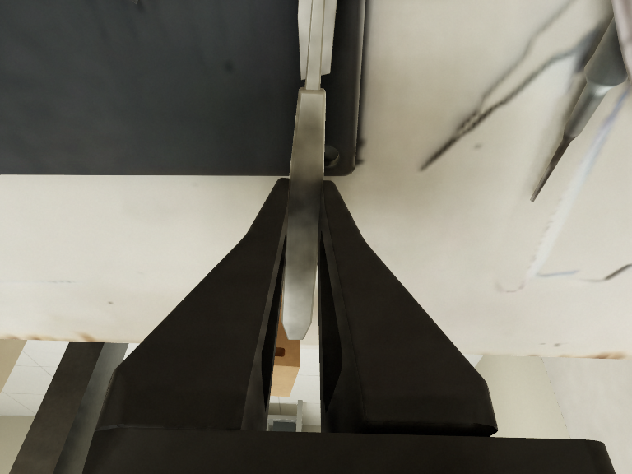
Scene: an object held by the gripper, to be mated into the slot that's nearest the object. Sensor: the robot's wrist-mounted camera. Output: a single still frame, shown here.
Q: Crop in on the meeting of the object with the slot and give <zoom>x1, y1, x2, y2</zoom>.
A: <zoom>220, 270, 340, 390</zoom>
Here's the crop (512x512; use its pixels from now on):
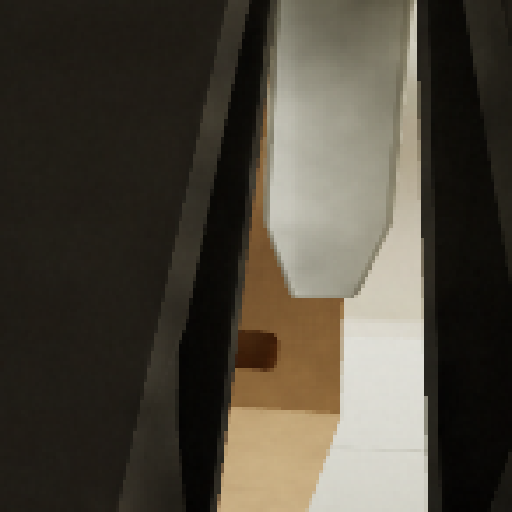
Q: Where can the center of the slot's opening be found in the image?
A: (215,347)
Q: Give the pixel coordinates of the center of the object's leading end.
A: (323,288)
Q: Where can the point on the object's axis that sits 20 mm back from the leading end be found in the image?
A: (332,143)
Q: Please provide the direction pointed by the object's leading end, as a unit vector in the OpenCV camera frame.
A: [-0.07, 0.79, 0.61]
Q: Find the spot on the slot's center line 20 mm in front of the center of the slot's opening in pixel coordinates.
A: (235,253)
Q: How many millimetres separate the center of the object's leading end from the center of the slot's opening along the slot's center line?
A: 16 mm
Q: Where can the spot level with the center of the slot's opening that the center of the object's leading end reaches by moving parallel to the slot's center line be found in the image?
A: (301,361)
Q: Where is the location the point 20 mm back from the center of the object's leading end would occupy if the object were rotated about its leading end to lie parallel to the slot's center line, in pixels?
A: (355,181)
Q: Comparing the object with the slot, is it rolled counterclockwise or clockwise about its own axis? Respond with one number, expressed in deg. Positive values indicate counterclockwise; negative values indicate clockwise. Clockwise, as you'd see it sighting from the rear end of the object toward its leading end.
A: 1.2
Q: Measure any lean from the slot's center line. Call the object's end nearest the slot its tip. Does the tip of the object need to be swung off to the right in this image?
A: No.
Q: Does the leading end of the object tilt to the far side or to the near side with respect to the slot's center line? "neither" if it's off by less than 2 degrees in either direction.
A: near side
